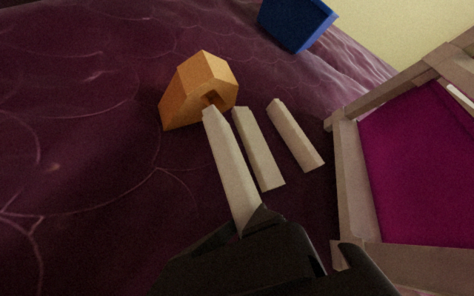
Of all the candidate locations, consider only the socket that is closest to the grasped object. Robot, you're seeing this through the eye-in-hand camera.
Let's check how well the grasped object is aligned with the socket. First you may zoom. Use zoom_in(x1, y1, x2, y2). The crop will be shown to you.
zoom_in(150, 60, 320, 230)
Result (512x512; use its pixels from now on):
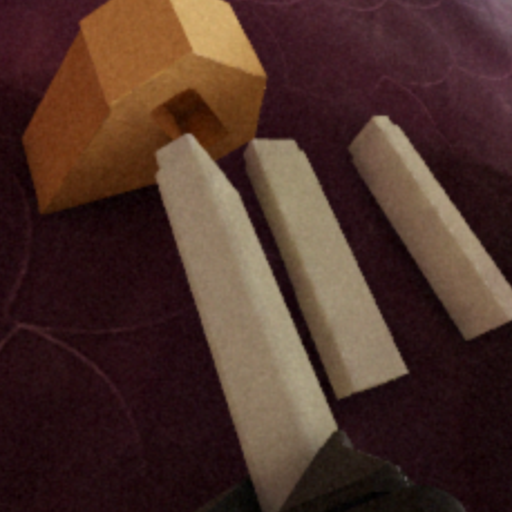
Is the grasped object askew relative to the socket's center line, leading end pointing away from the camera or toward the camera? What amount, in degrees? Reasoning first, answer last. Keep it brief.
If it were straight, the grasped object would be seen about 56° from end-on
It's seen about 48° from end-on
Its tail end leans 56 - 48 = 8° toward the camera, so its leading end points away from the camera
Answer: 8° away
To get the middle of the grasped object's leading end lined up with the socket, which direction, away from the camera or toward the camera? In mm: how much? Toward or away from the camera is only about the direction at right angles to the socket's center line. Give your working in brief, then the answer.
Leading end at (192, 166), socket at (191, 124)
Gap along the axis ≈ 25.0 mm
Pushed straight in, it lands at (173, 120)
Its miss has a component of 10.8 px toward the camera
Scale that way ≈ 1.55 px/mm
Offset = 10.8 / 1.55 = 7.0 mm
Answer: 7.0 mm away
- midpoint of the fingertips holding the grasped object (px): (314, 463)
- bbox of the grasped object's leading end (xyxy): [152, 131, 227, 195]
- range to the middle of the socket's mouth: 21.1 cm
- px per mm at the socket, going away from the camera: 1.5
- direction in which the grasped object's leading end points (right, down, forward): [-0.34, -0.82, 0.46]
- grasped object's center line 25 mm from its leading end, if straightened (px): (213, 217)
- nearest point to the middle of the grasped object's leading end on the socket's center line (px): (210, 169)
